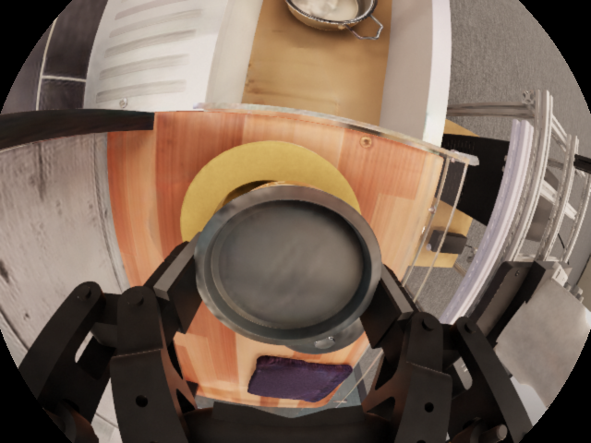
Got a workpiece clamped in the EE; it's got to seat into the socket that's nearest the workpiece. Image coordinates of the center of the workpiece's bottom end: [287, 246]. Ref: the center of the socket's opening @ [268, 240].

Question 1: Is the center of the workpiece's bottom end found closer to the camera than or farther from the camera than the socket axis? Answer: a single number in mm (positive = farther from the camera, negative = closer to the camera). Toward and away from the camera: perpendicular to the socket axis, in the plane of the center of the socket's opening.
-5.9
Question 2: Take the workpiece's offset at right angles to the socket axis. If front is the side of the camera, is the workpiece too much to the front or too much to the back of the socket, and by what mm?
Too much to the front, 5.9 mm.
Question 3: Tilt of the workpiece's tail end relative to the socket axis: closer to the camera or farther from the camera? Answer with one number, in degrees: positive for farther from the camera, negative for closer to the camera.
-3
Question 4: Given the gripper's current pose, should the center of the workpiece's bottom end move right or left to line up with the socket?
Left
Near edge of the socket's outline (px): [273, 180]
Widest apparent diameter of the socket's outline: 120 px
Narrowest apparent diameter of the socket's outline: 107 px
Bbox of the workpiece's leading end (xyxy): [223, 180, 350, 297]
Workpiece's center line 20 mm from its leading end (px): [287, 268]
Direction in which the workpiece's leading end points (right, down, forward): [-0.04, -0.32, 0.95]
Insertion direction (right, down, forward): [-0.03, -0.38, 0.93]
